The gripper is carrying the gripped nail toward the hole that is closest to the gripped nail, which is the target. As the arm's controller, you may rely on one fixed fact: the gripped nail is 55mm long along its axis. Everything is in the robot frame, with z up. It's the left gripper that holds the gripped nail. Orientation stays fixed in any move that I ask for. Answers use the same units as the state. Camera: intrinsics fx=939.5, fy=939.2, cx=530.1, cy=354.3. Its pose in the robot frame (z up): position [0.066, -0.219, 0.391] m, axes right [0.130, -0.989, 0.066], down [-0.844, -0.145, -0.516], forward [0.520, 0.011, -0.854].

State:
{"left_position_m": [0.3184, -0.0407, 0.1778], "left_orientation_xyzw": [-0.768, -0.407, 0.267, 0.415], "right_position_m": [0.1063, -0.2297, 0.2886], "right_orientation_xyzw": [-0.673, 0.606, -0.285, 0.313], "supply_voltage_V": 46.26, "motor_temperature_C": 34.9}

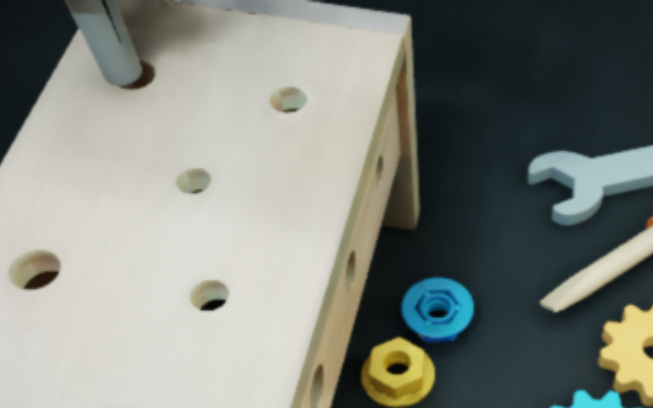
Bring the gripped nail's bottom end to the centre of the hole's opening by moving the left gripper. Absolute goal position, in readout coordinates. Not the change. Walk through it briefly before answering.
Now at [0.3184, -0.0407, 0.1778]
Move by [0.0026, -0.0025, -0.0024]
x: 0.3184 + 0.0026 = 0.3210
y: -0.0407 - 0.0025 = -0.0432
z: 0.1778 - 0.0024 = 0.1754
Answer: [0.3210, -0.0432, 0.1754]
